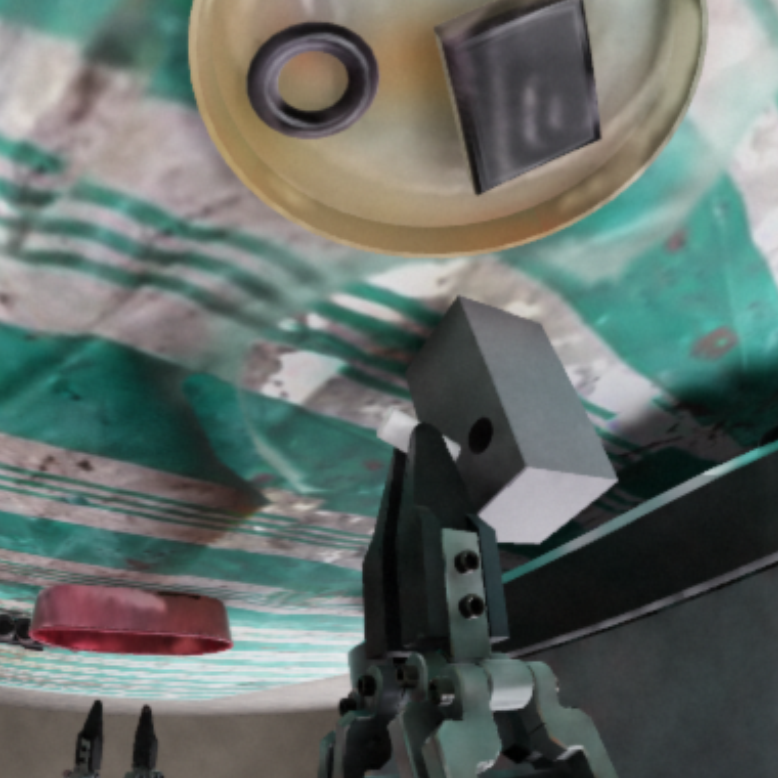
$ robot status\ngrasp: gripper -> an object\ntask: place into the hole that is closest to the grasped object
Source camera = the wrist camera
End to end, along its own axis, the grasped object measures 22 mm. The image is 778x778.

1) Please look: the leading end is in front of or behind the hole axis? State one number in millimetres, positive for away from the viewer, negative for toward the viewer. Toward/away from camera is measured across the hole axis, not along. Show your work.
Leading end at (451, 459), hole at (480, 435)
Gap along the axis ≈ 5.5 mm
Pushed straight in, it lands at (467, 461)
Its miss has a component of 8.3 px away from the viewer
Scale that way ≈ 2.05 px/mm
Offset = 8.3 / 2.05 = 4.0 mm
So: +4.0
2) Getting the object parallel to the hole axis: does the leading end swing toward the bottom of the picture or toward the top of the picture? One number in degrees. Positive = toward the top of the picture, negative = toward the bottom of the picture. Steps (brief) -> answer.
Leading end at (451, 459)
20 mm back along its center line: (389, 427)
If it were straight, that would be at (388, 450)
The difference has a component of 23.3 px toward the top of the picture
At about 3.73 px/mm, that's 23.3 / 3.73 = 6.2 mm
Its tail end leans asin(6.2 / 20) = 18° that way, so its leading end points toward the bottom of the picture
So: +18
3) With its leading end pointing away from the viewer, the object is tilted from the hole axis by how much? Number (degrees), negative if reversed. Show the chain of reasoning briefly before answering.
If it were straight, the object would be seen about 57° from end-on
It's seen about 74° from end-on
Its tail end leans 74 - 57 = 17° away from the viewer, so its leading end points toward the viewer
So: -17
